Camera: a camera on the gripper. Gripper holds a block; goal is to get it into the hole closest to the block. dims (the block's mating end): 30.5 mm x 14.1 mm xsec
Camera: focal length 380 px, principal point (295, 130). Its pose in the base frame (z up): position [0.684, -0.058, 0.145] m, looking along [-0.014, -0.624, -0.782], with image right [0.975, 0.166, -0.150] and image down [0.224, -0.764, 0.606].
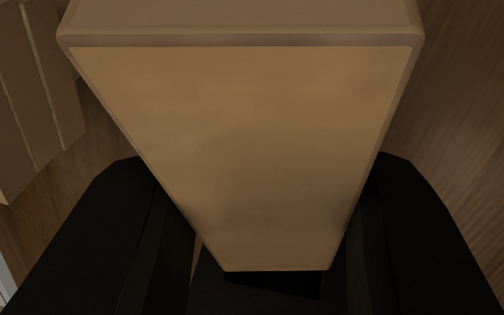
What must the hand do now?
Turn the block 11° clockwise, as seen from its back end. Then slide it straight in.
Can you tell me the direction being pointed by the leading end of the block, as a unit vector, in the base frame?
[0.09, -0.93, -0.35]
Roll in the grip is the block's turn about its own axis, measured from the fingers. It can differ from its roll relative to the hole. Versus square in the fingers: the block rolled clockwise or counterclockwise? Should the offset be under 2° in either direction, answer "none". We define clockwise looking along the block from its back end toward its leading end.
none
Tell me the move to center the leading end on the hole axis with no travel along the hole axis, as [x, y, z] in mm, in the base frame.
[0.3, -0.2, 0.5]
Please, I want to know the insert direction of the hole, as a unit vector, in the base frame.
[0.06, -0.93, -0.36]
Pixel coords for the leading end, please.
(277, 246)
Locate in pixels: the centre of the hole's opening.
(277, 263)
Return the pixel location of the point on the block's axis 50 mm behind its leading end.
(270, 176)
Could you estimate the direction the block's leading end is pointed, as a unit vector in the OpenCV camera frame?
[-0.02, 0.52, 0.85]
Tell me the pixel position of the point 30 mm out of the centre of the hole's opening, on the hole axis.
(277, 241)
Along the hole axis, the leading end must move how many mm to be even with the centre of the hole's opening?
Hard to tell when looking along the axis: roughly 15 to 30 mm. A look from the side would settle it.
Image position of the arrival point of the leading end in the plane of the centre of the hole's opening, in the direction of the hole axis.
(277, 261)
